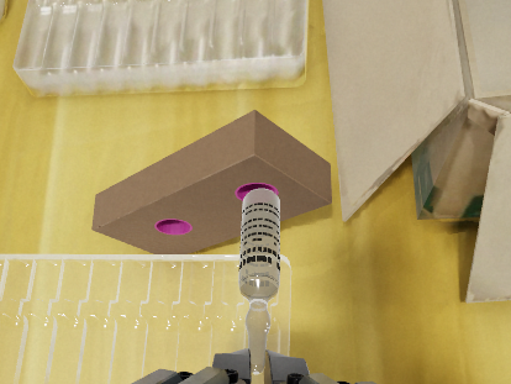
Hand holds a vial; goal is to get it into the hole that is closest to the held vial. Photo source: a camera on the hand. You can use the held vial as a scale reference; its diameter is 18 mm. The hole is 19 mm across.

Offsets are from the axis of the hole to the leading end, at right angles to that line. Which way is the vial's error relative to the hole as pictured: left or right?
Right
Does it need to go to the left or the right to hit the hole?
left
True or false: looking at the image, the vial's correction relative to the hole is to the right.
False
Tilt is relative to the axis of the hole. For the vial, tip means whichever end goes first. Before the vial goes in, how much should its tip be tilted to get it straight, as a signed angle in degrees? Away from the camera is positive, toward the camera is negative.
-18°
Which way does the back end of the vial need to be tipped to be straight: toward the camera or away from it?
The back end needs to be tipped away from the camera.
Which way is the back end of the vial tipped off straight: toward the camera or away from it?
The back end is tipped toward the camera.
